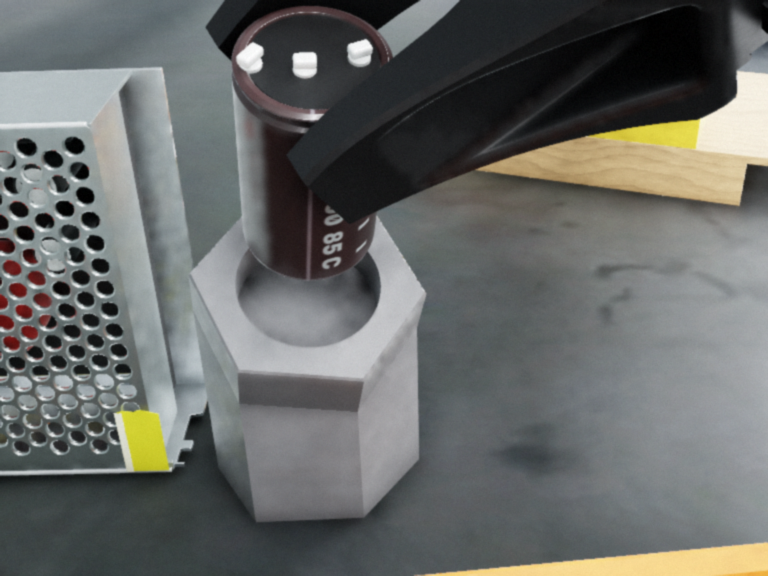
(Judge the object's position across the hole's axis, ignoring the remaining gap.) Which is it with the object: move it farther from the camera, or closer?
Move it closer to the camera, 4 mm.

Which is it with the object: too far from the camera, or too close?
Too far from the camera, 4 mm.

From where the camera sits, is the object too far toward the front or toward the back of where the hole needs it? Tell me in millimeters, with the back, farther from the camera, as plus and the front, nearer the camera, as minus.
+4 mm

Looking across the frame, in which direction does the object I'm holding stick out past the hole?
To the left.

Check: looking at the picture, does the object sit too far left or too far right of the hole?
Too far left

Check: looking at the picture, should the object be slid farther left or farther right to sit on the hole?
Farther right
